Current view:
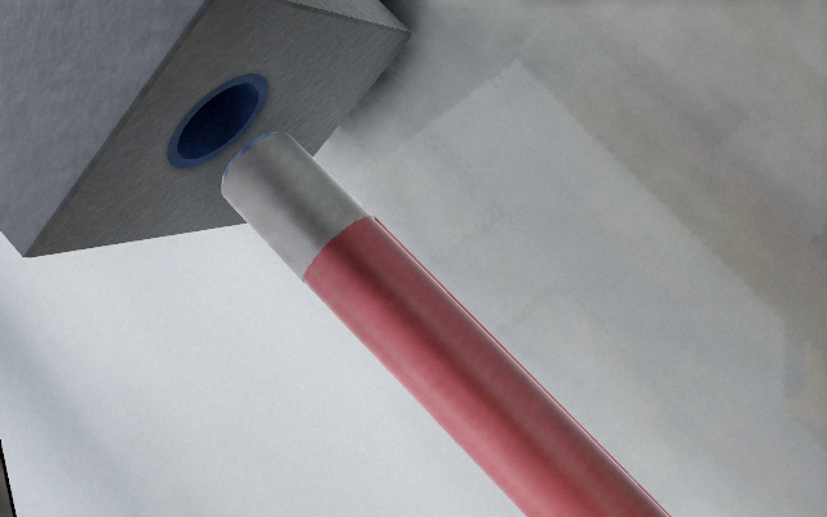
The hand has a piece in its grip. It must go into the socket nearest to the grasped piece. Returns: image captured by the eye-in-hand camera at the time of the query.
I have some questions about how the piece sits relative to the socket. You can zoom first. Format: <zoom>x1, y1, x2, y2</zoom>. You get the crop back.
<zoom>100, 0, 560, 460</zoom>
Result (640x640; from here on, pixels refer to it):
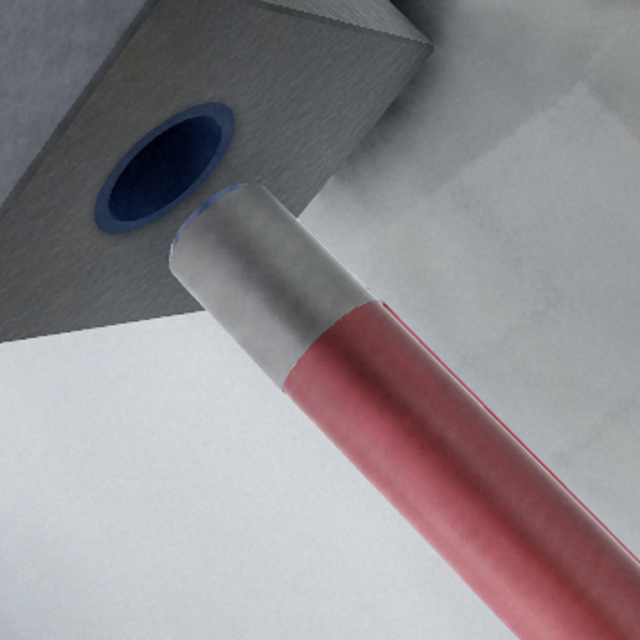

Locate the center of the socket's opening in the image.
[166, 169]

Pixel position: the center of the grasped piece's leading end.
[210, 222]

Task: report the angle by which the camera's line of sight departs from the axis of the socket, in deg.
65.8°

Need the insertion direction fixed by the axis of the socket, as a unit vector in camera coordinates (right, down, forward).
[-0.68, -0.71, 0.19]

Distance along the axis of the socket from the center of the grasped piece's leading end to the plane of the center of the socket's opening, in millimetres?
5.2 mm

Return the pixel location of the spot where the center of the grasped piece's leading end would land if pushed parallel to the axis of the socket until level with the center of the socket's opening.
[173, 182]

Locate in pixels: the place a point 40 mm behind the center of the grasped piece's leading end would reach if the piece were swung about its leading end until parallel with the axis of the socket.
[519, 554]

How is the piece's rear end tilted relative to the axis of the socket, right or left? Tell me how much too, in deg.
Right, 1.1°

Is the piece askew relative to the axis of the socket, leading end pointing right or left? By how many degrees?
Left, 1.1°

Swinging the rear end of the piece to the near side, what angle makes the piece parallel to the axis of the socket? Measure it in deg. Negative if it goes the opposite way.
0.0

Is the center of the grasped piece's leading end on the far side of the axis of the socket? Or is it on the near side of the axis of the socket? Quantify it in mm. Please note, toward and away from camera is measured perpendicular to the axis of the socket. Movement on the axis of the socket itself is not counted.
Far side, 3.0 mm

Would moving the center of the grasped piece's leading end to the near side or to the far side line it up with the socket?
Near side
